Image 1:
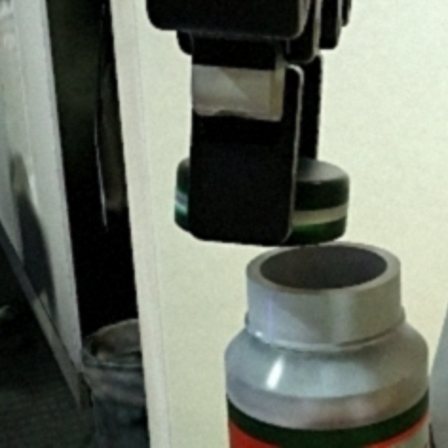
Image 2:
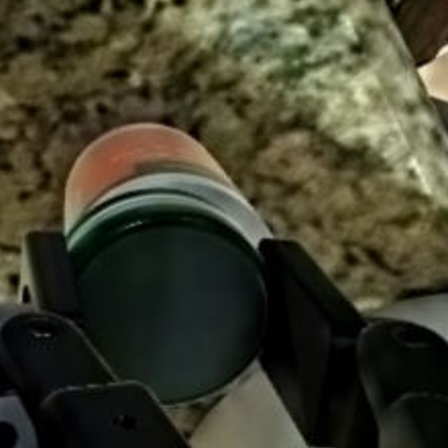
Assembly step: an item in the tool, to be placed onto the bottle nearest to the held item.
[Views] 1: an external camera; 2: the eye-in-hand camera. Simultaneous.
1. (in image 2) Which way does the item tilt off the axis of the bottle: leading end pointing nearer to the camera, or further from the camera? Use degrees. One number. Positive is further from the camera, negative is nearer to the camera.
-7

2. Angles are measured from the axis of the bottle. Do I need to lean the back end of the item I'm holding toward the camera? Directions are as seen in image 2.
Yes.

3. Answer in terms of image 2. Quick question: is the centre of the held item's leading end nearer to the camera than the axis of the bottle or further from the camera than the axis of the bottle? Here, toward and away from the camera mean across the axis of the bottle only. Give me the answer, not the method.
Nearer

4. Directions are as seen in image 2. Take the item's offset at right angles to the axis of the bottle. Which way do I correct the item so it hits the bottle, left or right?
right

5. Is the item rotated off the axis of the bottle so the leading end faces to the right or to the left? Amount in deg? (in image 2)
3° left

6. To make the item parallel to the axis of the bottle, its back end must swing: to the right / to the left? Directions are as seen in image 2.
Left
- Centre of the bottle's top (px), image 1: (323, 266)
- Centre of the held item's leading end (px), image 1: (260, 224)
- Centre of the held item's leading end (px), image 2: (151, 282)
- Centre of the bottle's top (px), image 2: (185, 321)
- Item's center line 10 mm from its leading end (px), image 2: (161, 306)
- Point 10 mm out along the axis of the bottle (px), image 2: (192, 340)
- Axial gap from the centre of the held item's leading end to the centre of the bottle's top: 14 mm
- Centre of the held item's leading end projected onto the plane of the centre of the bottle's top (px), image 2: (145, 259)
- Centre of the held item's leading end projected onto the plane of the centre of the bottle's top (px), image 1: (263, 279)

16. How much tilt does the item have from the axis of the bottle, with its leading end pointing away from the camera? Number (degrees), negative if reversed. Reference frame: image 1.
-4

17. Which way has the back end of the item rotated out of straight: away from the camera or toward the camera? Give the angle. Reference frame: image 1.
Away from the camera, 4°
